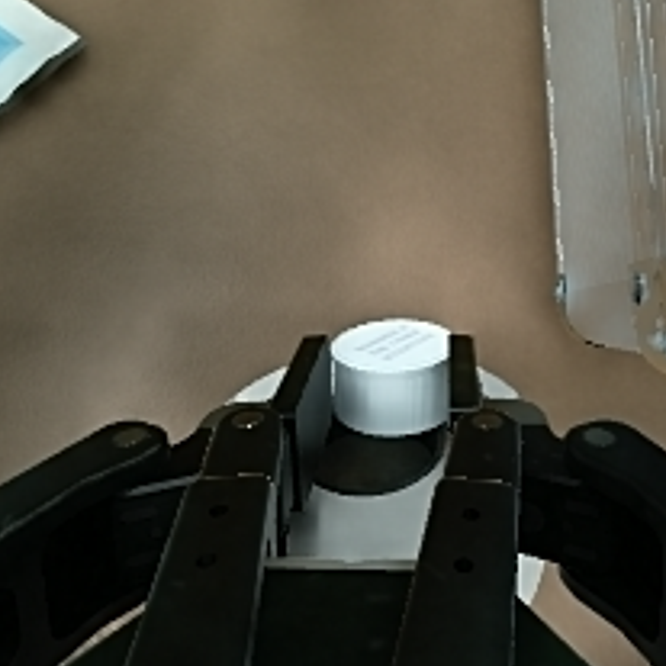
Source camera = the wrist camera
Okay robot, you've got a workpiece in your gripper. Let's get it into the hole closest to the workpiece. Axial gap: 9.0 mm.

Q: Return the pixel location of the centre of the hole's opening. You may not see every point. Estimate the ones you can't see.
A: [370, 441]
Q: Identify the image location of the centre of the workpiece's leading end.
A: [396, 402]
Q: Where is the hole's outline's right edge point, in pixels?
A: [437, 436]
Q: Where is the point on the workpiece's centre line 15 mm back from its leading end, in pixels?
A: [394, 344]
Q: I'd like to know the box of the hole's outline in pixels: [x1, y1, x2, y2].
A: [302, 400, 437, 490]
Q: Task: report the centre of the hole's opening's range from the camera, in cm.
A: 17.5 cm
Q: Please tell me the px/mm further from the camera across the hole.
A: 2.7
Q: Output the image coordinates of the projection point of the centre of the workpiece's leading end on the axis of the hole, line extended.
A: [369, 409]
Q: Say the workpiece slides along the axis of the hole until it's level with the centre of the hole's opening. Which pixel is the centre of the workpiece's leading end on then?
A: [397, 433]
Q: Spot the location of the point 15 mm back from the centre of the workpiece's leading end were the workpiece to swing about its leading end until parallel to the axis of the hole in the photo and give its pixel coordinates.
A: [394, 348]
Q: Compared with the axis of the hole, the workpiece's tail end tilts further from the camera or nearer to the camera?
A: further
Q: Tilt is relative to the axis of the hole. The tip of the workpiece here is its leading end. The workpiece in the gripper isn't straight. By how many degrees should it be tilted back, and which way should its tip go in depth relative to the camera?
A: 8°, tip away from the camera
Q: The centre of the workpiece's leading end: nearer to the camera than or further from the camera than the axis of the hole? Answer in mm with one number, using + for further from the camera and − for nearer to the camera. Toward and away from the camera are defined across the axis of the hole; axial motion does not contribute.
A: 2.1
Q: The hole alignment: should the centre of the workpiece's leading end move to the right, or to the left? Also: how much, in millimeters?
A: left, 6.6 mm
